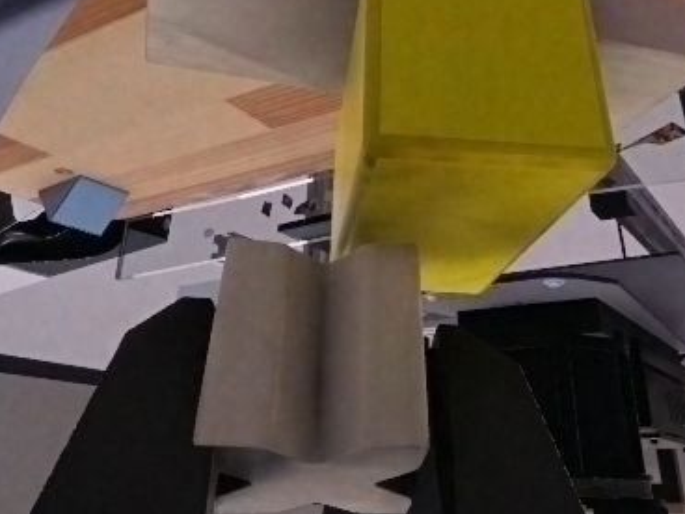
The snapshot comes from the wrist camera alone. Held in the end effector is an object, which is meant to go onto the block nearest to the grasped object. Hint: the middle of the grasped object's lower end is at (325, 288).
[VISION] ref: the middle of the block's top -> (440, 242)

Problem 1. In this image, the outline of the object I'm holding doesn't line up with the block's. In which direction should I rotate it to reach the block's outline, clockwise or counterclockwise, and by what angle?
Clockwise, 4°.

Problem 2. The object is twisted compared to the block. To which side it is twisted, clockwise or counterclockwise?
Counterclockwise

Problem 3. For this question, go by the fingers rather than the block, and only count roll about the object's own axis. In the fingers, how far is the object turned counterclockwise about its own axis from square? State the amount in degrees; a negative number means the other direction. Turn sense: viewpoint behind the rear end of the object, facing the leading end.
5

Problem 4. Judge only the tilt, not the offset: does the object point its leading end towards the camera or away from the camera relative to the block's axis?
Away

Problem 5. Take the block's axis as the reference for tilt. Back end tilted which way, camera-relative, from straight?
Toward the camera.

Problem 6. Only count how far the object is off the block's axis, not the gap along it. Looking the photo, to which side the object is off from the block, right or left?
Left

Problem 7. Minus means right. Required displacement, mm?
-16.2 mm
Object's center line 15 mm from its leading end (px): (318, 399)
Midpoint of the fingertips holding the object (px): (323, 360)
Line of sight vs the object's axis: 61°
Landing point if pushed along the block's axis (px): (327, 243)
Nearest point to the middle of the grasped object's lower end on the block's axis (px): (441, 288)
